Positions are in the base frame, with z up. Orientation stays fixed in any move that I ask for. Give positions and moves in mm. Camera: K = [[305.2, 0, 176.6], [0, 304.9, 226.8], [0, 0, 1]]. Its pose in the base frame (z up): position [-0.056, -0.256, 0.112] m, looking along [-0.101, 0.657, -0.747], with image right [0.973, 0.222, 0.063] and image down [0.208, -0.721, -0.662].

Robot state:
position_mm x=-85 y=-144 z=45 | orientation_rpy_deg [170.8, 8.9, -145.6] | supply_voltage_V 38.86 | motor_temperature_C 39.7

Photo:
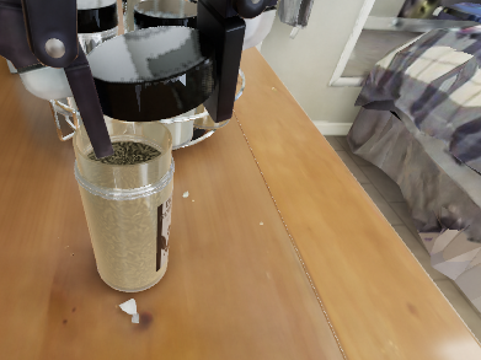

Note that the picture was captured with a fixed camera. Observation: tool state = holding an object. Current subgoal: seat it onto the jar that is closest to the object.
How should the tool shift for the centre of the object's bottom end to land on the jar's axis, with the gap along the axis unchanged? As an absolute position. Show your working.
Now at x=-85 y=-144 z=45
Move by x=-11 y=-6 z=0
x: -85 - 11 = -96
y: -144 - 6 = -150
z: 45 + 0 = 45
=> x=-96 y=-150 z=45
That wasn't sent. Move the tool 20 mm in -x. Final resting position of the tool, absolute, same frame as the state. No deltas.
x=-105 y=-144 z=45
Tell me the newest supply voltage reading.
38.86 V
